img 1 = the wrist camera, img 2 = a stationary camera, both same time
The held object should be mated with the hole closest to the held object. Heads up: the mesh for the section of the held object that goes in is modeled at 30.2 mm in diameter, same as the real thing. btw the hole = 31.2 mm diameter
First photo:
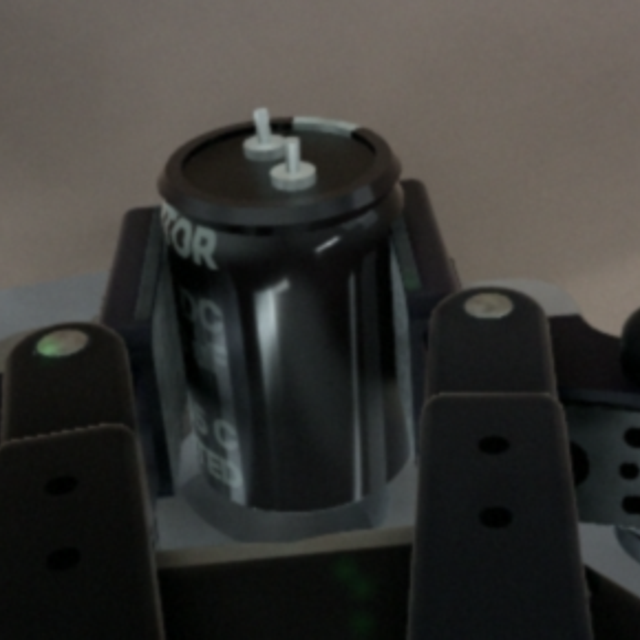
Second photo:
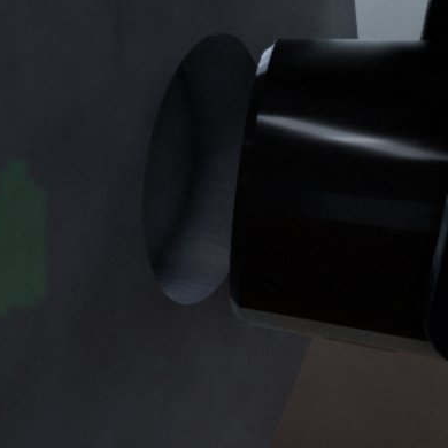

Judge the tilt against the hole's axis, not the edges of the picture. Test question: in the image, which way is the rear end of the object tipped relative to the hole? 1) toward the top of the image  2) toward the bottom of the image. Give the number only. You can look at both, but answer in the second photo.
1
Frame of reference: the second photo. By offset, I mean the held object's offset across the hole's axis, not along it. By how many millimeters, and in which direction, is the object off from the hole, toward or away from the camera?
1.7 mm toward the camera
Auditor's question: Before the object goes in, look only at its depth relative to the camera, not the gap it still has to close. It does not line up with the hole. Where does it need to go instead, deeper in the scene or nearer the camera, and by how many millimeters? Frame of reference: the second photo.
Deeper in the scene, 1.7 mm
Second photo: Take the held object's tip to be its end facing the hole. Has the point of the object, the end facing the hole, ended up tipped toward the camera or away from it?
Toward the camera
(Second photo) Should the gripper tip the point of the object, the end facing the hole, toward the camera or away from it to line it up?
Away from it
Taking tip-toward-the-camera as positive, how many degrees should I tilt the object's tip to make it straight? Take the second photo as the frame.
-15 degrees
